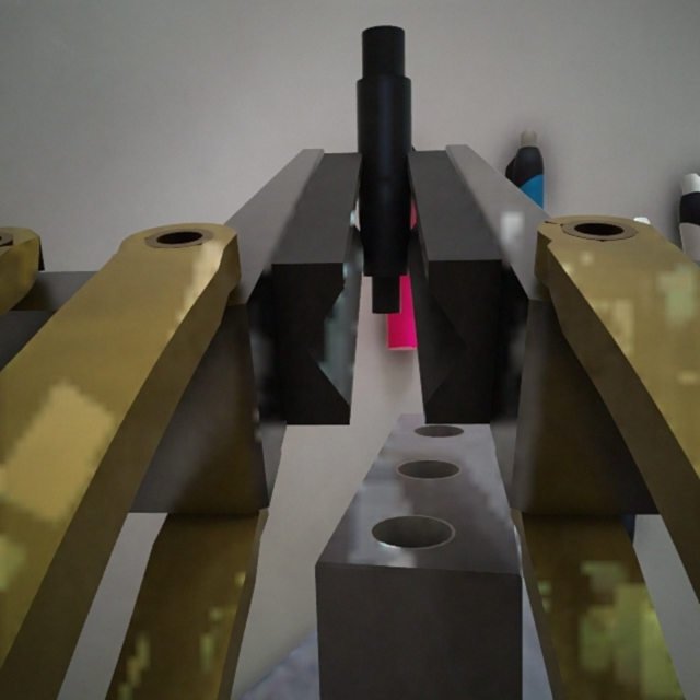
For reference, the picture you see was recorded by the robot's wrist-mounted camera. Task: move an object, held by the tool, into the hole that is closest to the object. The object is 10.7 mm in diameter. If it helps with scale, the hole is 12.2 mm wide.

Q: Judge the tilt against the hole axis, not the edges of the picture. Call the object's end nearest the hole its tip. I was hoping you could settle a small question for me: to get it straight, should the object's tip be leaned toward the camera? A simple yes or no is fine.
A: Yes

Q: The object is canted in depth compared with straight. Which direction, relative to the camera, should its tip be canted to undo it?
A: Toward the camera

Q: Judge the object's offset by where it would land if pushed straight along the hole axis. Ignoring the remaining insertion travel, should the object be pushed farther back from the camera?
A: No.

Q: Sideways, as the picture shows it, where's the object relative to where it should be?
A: Too far left

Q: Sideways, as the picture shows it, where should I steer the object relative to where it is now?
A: Further right
